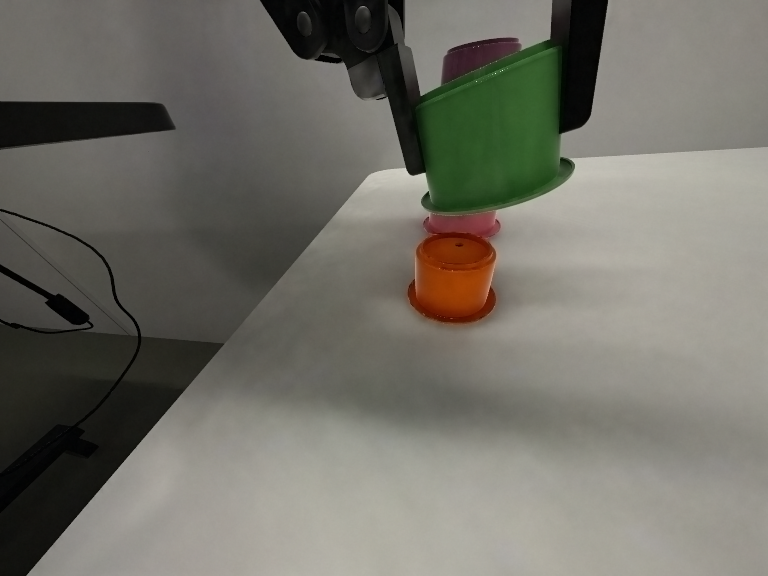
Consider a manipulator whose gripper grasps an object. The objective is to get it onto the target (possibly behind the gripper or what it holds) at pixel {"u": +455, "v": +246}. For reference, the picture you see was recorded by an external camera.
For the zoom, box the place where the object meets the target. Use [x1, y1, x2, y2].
[280, 50, 660, 430]
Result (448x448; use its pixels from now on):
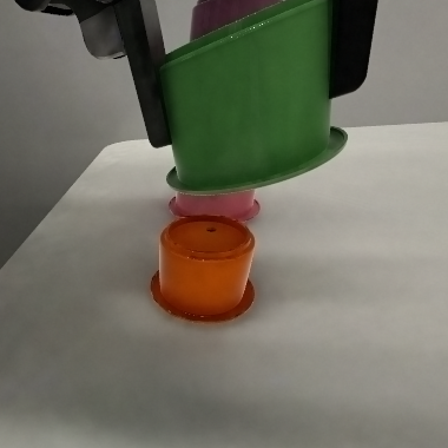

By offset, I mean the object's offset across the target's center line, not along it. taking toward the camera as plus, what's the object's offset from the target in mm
+6.5 mm

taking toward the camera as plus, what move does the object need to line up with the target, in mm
-6.5 mm

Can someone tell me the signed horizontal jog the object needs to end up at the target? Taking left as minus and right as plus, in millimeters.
-10.5 mm

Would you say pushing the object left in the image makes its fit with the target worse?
No

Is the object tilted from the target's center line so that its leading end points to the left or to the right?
right

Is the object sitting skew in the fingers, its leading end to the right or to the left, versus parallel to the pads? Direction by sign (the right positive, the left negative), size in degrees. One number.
0

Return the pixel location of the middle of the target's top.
(206, 231)

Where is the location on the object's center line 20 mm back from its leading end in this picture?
(240, 96)

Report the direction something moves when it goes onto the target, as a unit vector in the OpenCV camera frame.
[0.08, 0.79, 0.61]

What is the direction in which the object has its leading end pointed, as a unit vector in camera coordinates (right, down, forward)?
[0.32, 0.78, 0.54]

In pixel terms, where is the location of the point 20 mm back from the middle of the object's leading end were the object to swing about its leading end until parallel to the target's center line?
(257, 92)

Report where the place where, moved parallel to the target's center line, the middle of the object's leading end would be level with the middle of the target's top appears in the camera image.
(231, 240)

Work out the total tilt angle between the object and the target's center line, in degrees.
14
